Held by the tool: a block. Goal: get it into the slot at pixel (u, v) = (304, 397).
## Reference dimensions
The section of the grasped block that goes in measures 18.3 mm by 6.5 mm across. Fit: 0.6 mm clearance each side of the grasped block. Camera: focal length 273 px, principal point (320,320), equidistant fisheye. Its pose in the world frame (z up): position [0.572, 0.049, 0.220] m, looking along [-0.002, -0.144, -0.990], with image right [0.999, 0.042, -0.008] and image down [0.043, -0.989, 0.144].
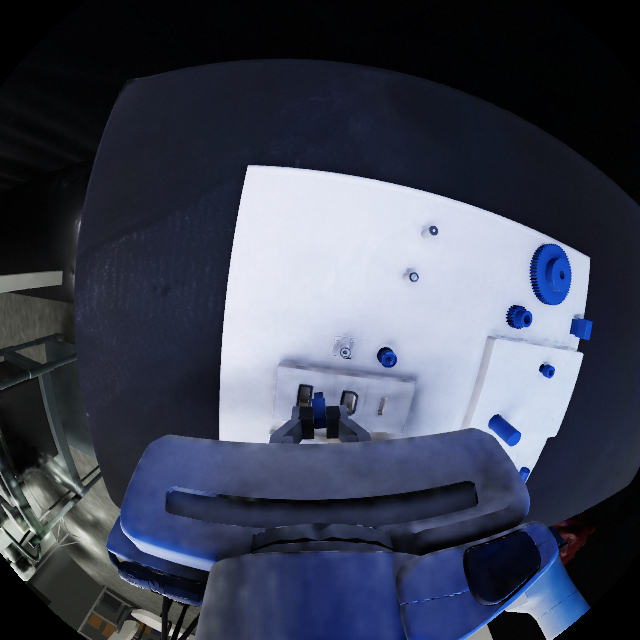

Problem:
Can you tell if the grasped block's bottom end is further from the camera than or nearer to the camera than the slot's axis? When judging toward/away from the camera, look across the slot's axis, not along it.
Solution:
Nearer
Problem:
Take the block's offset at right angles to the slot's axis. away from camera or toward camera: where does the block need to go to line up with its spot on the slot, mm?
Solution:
away from camera, 3.7 mm
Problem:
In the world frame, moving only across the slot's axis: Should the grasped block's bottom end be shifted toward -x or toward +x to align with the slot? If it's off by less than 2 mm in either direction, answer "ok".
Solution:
-x
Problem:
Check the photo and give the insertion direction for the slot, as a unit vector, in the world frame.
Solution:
[0.00, 0.00, -1.00]
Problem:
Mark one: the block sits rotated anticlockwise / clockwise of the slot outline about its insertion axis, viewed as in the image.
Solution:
anticlockwise
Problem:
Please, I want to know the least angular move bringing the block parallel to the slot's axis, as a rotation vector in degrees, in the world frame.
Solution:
[-9, -1, 0]
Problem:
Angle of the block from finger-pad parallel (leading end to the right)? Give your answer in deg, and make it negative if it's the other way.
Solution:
0.5
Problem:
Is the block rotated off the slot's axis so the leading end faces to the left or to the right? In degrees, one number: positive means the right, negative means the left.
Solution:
-1.2
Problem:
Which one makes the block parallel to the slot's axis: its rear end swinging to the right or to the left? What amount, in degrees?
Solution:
1.2° left
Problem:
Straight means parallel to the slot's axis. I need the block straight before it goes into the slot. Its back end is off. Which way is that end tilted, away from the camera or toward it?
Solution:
Away from the camera.
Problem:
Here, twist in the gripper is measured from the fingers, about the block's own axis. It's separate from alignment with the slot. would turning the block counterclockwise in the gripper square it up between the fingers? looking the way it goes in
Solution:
no
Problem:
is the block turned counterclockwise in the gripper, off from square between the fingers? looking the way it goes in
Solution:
yes
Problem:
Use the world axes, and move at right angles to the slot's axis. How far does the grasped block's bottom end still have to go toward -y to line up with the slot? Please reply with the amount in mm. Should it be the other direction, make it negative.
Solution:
3.2
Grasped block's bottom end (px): (320,401)
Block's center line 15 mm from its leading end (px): (320,413)
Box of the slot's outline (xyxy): [298, 386, 310, 408]
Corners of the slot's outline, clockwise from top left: (301,386), (310,387), (307,408), (298,407)
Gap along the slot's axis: 13.4 mm
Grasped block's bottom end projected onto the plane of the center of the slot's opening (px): (320,394)
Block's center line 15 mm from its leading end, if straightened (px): (319,410)
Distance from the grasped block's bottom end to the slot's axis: 13.2 mm
